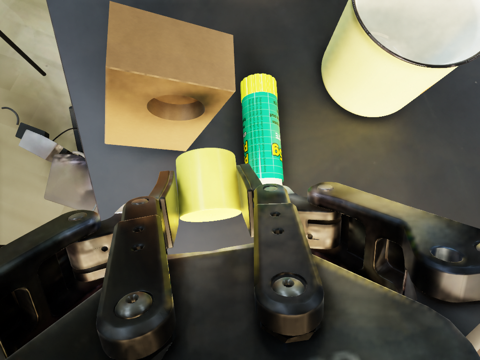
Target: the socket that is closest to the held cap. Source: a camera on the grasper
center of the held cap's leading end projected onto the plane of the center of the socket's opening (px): (204, 96)
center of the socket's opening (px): (176, 108)
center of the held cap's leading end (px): (205, 159)
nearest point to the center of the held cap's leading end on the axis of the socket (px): (176, 168)
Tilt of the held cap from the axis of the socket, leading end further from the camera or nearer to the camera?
further
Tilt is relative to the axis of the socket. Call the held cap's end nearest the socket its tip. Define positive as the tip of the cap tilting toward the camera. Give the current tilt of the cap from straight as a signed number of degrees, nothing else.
-5
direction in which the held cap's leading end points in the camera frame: [-0.12, -0.95, 0.29]
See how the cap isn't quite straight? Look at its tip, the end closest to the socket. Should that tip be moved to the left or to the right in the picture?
Right
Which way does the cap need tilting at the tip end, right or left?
Right
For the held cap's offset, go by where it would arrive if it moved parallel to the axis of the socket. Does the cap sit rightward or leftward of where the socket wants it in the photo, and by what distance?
Rightward, 15.5 mm
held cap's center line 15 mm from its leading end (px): (208, 187)
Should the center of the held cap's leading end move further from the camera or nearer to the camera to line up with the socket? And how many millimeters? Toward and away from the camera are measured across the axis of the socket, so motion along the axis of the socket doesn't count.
16.3 mm further
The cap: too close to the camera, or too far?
Too close
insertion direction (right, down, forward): [-0.04, -0.98, 0.22]
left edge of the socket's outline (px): (147, 108)
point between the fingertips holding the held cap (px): (208, 186)
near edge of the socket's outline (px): (174, 94)
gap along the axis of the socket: 35.6 mm
